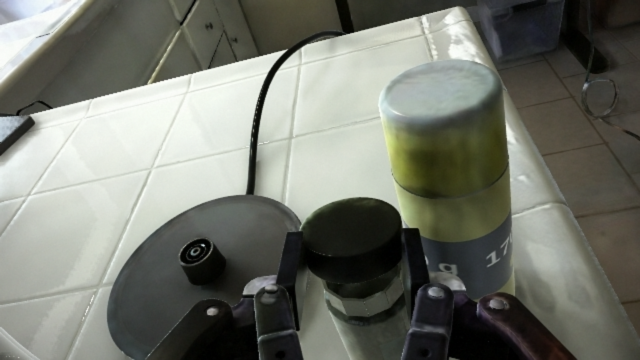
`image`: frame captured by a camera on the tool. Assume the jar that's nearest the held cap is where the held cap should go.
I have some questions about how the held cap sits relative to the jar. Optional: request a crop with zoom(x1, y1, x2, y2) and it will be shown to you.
zoom(300, 200, 460, 360)
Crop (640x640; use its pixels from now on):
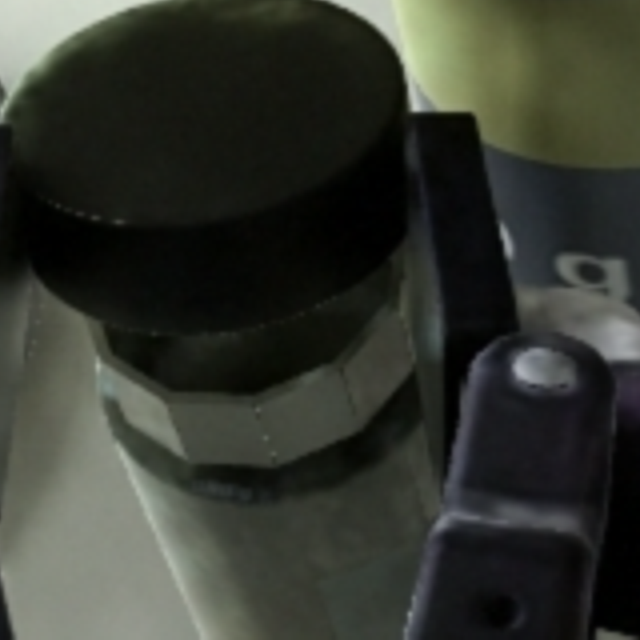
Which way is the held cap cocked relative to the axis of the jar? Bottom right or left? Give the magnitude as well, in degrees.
Left, 5°
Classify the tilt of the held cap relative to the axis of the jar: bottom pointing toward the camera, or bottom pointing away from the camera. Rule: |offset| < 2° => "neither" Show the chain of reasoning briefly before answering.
Bottom at [219, 203]
10 mm back along its center line: [203, 130]
If it were straight, that would be at [198, 141]
The difference has a component of 10.9 px away from the camera
At about 6.66 px/mm, that's 10.9 / 6.66 = 1.6 mm
Its tail end leans asin(1.6 / 10) = 9° that way, so its bottom points toward the camera
So: Toward
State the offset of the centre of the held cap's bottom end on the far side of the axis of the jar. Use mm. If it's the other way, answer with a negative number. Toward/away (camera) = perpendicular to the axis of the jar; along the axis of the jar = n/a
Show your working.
Bottom at [219, 203], jar at [242, 266]
Gap along the axis ≈ 13.0 mm
Pushed straight on, it lands at [245, 279]
Its miss has a component of 12.7 px toward the camera
Scale that way ≈ 6.74 px/mm
Offset = 12.7 / 6.74 = 1.9 mm
So: -1.9
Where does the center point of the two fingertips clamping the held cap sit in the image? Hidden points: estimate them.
[209, 188]
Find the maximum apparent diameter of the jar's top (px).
333 px
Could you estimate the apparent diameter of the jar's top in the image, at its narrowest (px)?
254 px
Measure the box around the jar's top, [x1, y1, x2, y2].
[81, 143, 407, 406]
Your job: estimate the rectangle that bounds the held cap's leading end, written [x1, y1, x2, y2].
[24, 87, 422, 339]
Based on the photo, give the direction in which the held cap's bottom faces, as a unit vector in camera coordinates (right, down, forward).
[0.21, 0.85, 0.47]
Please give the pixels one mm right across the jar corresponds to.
8.8
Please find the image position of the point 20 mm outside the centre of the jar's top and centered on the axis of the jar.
[202, 148]
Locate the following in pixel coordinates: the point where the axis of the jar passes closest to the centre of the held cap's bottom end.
[216, 191]
